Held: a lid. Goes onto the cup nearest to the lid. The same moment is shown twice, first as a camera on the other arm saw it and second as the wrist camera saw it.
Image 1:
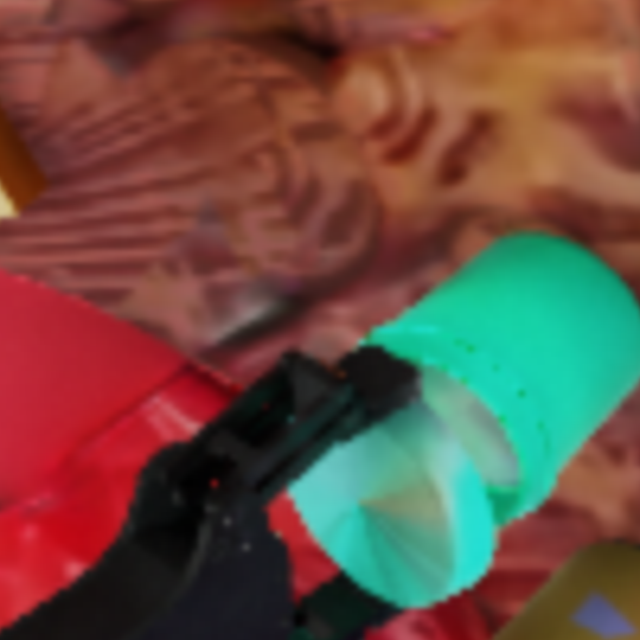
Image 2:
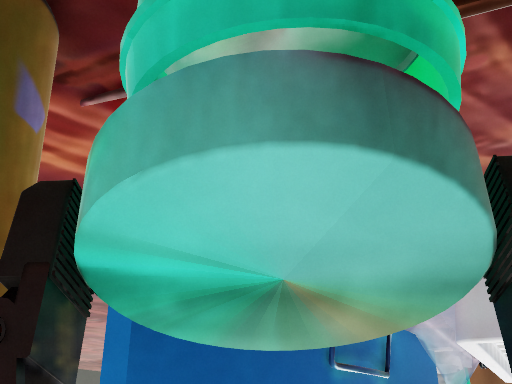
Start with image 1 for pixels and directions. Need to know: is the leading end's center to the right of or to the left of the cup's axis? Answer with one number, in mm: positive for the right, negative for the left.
1.6

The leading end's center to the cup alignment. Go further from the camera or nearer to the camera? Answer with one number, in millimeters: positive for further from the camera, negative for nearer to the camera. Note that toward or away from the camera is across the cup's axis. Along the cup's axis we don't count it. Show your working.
Image 1: leading end at [402, 477], cup at [430, 441]
Image 2: leading end at [280, 200], cup at [292, 127]
Let g be the gap along the axis, d the offset away from image 1's camera, and s the offset to the right in image 1
s ≈ 1.6 mm
In image 1 it looks 12.3 mm out along the axis: 0.77 g + 0.64 d = 12.3
In image 2 it looks 12.5 mm out along the axis: 0.87 g - 0.25 d + 0.43 s = 12.5
Solving: g = 14.2 mm, d = 2.1 mm
So: -2.1

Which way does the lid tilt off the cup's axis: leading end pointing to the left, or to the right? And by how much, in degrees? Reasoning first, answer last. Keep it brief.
Leading end at [402, 477]
10 mm back along its center line: [374, 493]
If it were straight, that would be at [381, 498]
The difference has a component of 7.8 px to the left
At about 3.9 px/mm, that's 7.8 / 3.9 = 2.0 mm
Its back end leans asin(2.0 / 10) = 12° that way, so its leading end points to the right
So: right, 12 degrees

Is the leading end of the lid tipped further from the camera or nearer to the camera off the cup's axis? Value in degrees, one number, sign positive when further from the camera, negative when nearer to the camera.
-6
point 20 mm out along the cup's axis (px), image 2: [296, 230]
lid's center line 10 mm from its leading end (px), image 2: [282, 249]
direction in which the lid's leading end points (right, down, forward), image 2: [0.00, -0.80, 0.59]
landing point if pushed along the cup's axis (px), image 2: [278, 129]
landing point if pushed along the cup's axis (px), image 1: [431, 449]

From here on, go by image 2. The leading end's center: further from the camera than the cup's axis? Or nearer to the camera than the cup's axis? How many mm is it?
further, 0.4 mm
